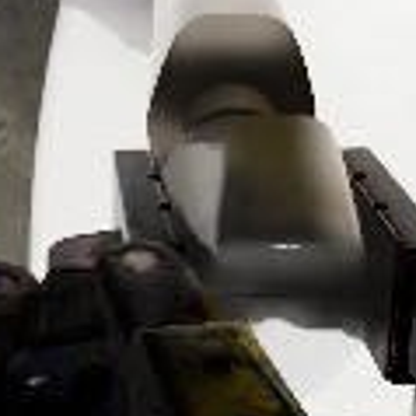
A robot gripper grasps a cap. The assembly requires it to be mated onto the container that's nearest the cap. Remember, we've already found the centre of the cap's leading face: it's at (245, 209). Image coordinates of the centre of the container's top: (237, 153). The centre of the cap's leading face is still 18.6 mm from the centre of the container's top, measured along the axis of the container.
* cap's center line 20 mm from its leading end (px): (267, 316)
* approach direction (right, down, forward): [0.14, -0.34, 0.93]
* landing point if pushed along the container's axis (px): (236, 163)
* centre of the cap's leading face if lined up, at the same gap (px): (245, 198)

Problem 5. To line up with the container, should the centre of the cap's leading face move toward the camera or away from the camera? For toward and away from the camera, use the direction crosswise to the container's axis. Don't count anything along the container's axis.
toward

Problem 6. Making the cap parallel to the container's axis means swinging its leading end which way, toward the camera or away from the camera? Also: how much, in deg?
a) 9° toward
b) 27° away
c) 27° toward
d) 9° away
b

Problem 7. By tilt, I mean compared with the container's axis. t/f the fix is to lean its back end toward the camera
true

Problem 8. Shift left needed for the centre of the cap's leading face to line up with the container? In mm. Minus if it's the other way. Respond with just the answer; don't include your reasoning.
-0.4
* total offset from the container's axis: 2.0 mm
